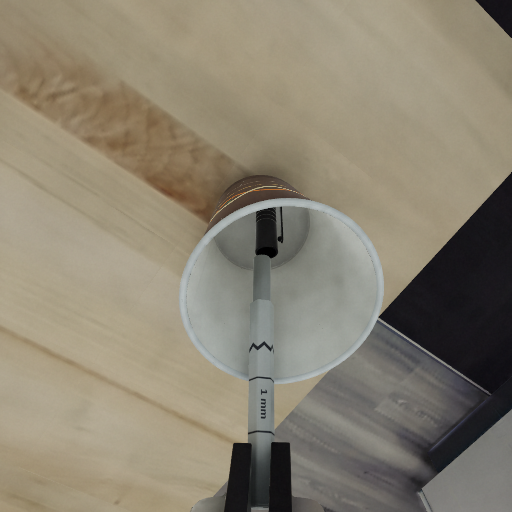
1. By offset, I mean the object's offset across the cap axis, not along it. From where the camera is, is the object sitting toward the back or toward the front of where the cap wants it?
front
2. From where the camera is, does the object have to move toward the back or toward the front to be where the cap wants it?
back
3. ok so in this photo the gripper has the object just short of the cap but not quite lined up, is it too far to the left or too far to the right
too far to the left
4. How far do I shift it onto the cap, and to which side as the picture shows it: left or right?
3 mm to the right
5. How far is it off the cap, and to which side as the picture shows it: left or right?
3 mm to the left
